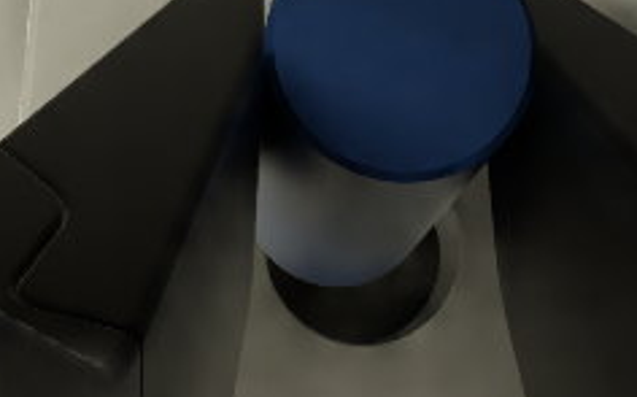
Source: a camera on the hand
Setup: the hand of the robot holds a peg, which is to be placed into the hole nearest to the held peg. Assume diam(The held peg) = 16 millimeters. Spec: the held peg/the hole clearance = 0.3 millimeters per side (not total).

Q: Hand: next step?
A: Swing the peg's tail end 5° toward the bottom of the picture, pivoting on its leading end. Move the peg 2.4 mm to the right and 4.2 mm toward the bottom of the picture. Then push it straight in.
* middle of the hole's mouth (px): (362, 244)
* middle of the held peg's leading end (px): (335, 194)
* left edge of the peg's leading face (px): (243, 193)
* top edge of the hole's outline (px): (360, 147)
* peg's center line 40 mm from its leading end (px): (385, 82)
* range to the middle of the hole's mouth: 14.5 cm
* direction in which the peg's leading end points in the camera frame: [-0.02, 0.31, 0.95]
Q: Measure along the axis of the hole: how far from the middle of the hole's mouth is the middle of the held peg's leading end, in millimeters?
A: Can't tell exactly from nearly end-on: roughly 0 to 4 mm. A side view would help.
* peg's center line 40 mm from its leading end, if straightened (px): (373, 136)
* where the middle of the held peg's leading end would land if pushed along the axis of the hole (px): (334, 195)
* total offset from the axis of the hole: 4.9 mm
